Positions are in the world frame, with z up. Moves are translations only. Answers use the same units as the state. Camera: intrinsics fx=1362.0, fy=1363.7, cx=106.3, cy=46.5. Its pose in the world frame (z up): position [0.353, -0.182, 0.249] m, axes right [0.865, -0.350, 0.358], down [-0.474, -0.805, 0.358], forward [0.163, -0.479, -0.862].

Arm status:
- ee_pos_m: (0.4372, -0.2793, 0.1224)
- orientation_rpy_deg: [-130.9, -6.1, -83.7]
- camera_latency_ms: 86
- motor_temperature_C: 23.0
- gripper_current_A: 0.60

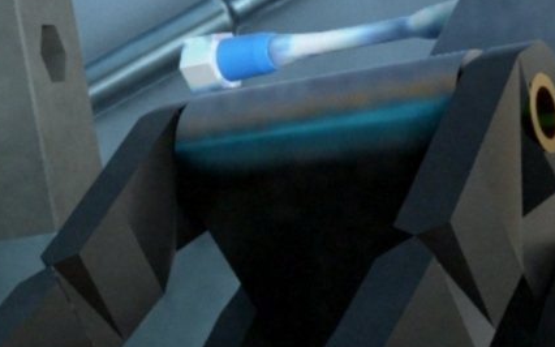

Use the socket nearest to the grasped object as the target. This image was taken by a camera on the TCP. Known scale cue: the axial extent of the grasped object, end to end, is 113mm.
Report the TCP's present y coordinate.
-0.2793 m

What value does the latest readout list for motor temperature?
23.0 C

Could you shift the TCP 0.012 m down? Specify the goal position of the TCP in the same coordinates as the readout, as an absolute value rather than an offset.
(0.4372, -0.2793, 0.1104)

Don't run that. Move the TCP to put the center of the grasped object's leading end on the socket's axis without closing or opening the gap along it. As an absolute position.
(0.4383, -0.2732, 0.1209)
